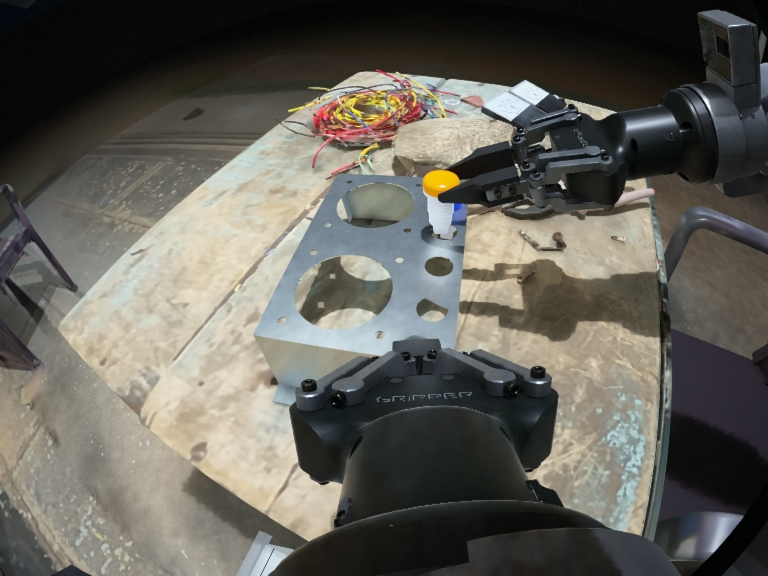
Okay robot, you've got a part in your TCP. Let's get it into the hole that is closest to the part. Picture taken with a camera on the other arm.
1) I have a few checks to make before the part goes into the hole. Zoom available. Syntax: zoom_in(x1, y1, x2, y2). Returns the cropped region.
zoom_in(390, 150, 490, 250)
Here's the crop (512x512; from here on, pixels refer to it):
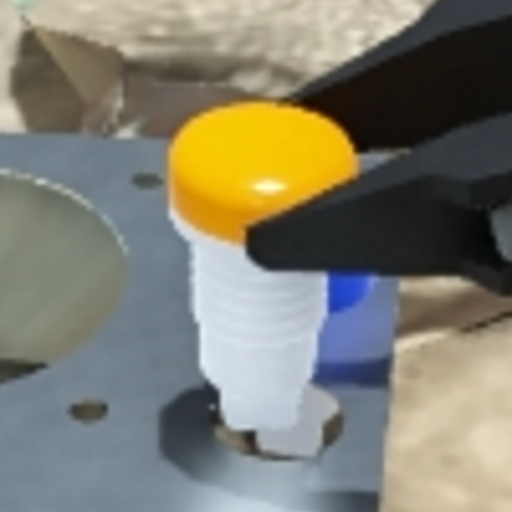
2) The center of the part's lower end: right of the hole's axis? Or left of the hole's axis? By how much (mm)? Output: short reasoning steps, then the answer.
Bottom at (256, 405), hole at (277, 416)
Gap along the axis ≈ 2.9 mm
Pushed straight in, it lands at (255, 419)
Its miss has a component of 21.4 px left
Scale that way ≈ 6.24 px/mm
Offset = 21.4 / 6.24 = 3.4 mm
So: Left, 3.4 mm
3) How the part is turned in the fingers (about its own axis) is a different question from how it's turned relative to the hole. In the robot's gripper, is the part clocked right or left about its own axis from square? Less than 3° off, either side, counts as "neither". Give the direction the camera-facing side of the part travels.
Right
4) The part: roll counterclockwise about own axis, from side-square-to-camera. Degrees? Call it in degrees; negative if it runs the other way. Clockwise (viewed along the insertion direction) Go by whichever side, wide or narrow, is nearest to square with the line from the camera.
7
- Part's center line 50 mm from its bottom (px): (263, 139)
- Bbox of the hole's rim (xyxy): [210, 375, 344, 460]
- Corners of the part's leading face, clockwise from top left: (216, 379), (286, 376), (297, 432), (224, 435)
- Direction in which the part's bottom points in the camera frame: [0.08, 0.65, 0.75]
